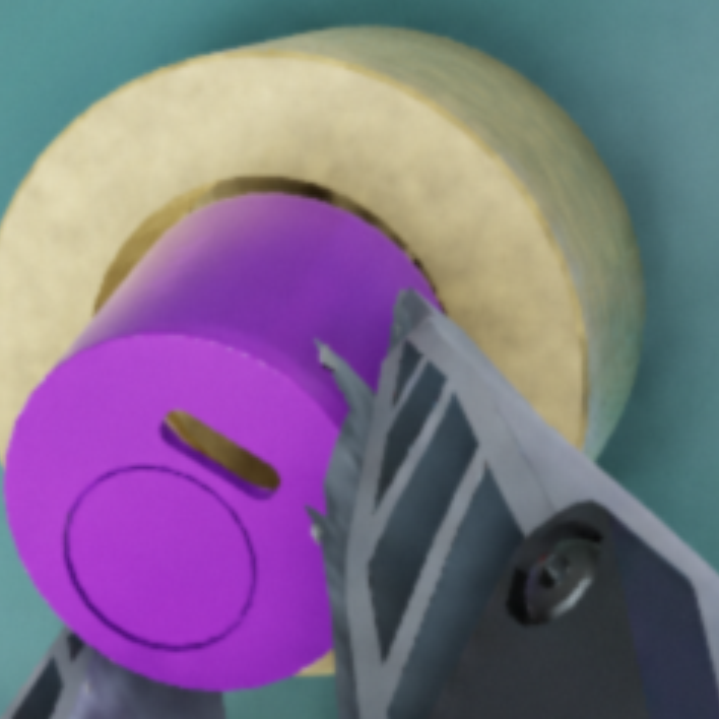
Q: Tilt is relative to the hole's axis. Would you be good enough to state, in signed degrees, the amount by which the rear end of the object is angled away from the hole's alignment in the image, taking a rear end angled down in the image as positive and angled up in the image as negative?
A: +13°
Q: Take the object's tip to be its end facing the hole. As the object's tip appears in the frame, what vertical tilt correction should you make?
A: Tip tilted down
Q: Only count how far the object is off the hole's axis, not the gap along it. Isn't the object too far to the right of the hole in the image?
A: Yes
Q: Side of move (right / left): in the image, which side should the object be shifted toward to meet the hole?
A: Left
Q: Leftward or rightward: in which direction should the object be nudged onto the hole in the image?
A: Leftward
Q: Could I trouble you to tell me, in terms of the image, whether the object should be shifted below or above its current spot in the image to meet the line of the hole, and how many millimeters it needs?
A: Below, 2.1 mm
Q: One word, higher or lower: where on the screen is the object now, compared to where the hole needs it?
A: higher
